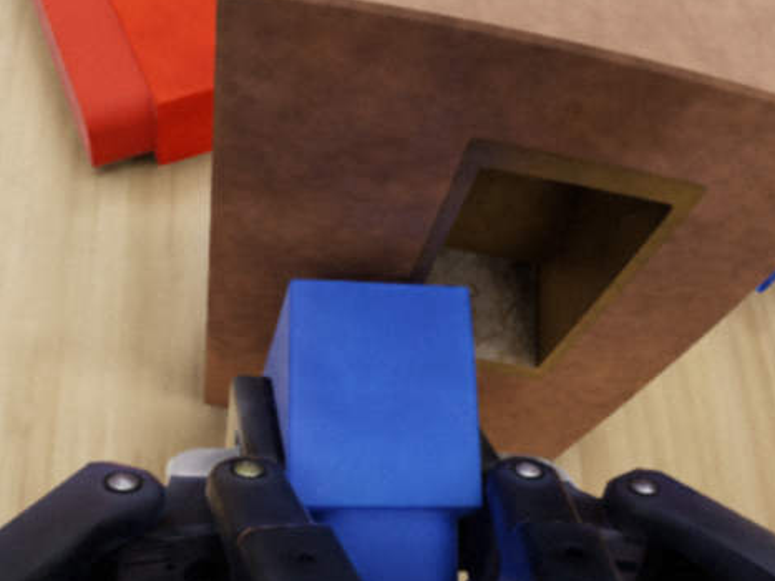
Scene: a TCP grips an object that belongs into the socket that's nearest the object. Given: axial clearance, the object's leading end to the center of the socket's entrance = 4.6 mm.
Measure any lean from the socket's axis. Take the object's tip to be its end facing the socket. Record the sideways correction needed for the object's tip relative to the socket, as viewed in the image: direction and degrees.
Right, 7°
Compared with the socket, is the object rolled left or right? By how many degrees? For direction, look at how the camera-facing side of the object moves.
Right, 1 degree
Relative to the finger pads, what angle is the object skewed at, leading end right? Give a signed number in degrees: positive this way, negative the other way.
0
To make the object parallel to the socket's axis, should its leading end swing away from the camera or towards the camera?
Away
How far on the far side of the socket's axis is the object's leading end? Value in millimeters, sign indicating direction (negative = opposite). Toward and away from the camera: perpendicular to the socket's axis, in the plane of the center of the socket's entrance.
+20
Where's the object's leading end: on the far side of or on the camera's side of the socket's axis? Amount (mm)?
Far side, 20 mm
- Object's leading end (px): (348, 345)
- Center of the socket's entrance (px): (515, 286)
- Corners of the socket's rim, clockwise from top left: (480, 165), (675, 205), (537, 368), (393, 344)
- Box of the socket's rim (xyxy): [393, 165, 675, 368]
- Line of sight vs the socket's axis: 61 degrees
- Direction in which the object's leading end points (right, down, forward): [0.06, -0.90, 0.43]
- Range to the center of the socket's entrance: 15.8 cm
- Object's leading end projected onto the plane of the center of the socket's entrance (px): (351, 325)
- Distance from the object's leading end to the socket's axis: 37 mm
